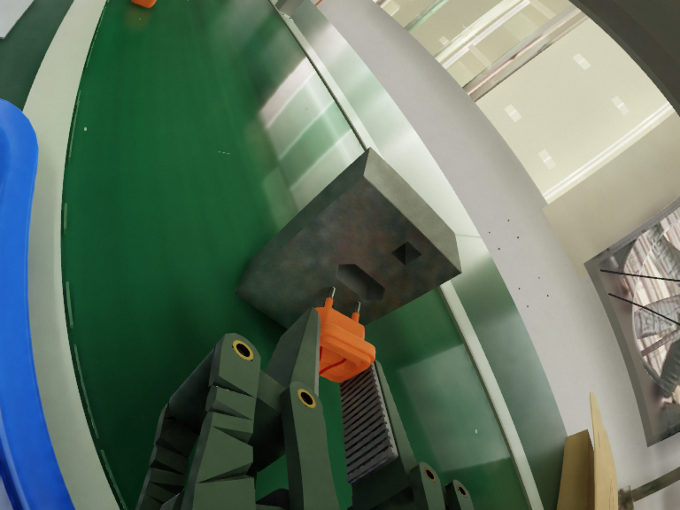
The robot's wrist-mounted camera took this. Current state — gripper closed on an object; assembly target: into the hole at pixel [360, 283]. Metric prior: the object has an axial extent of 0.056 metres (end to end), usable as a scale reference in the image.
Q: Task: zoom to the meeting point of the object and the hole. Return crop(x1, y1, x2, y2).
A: crop(290, 230, 460, 400)
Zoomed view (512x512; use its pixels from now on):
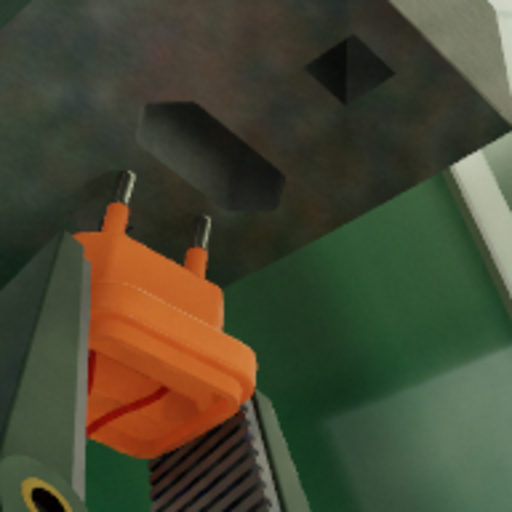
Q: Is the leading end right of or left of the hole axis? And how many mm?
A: left, 7.2 mm
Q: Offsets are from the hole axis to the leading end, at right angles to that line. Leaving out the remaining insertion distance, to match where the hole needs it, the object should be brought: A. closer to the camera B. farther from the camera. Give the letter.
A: A
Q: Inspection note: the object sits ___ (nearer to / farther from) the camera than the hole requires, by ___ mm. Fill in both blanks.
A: Farther from, 10.2 mm
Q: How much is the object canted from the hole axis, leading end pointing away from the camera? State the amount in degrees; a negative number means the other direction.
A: 1
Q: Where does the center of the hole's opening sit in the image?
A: (211, 159)
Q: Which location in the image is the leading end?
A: (165, 197)
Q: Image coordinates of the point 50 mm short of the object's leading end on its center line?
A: (120, 423)
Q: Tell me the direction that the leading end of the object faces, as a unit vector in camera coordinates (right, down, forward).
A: [0.15, -0.62, 0.77]
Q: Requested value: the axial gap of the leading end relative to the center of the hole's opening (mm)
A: 2.1 mm
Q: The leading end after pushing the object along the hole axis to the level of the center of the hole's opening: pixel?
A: (166, 189)
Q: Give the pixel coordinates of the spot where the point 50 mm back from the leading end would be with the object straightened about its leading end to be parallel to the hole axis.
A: (116, 426)
